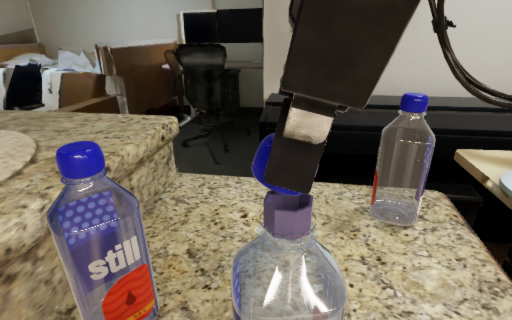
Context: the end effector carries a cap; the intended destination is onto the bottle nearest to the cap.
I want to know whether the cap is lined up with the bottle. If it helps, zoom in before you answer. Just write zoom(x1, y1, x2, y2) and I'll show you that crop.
zoom(230, 150, 360, 280)
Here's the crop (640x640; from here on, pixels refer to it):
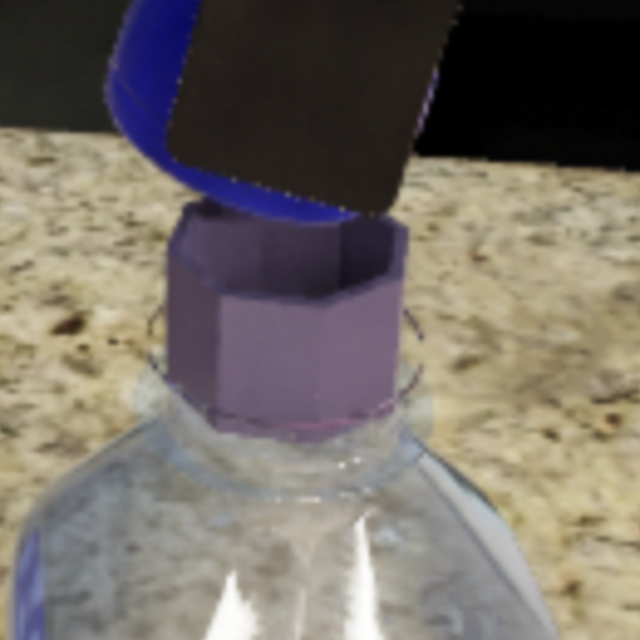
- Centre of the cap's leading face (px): (240, 142)
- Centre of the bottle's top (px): (288, 238)
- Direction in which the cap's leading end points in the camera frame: [-0.33, 0.86, 0.40]
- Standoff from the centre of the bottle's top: 10.2 mm
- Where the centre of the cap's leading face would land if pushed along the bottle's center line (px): (238, 226)
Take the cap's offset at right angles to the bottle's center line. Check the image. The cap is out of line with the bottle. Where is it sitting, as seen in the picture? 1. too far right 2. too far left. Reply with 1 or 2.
2
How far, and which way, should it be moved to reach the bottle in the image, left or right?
5.3 mm right
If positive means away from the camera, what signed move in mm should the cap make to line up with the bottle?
-2.2 mm
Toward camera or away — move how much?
2.2 mm toward the camera.
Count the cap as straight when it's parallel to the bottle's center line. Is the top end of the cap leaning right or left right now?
Right
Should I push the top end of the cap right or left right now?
Left
